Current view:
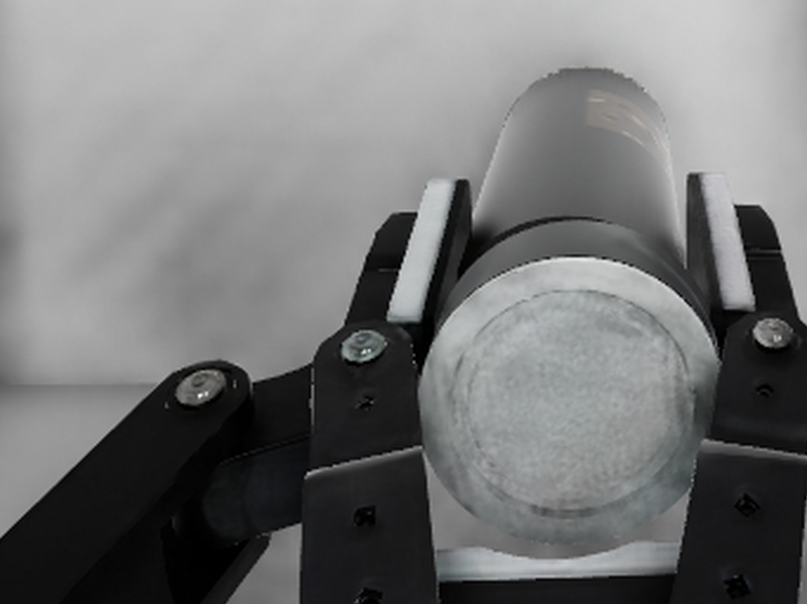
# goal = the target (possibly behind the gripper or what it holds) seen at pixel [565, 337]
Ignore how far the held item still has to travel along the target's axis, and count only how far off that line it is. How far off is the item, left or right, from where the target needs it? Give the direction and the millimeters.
2 mm right

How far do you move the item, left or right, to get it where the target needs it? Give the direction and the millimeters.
2 mm left

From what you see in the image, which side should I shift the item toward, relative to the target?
The left

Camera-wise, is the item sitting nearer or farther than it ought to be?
nearer

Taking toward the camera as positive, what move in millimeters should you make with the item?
-5 mm

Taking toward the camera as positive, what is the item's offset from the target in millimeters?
5 mm
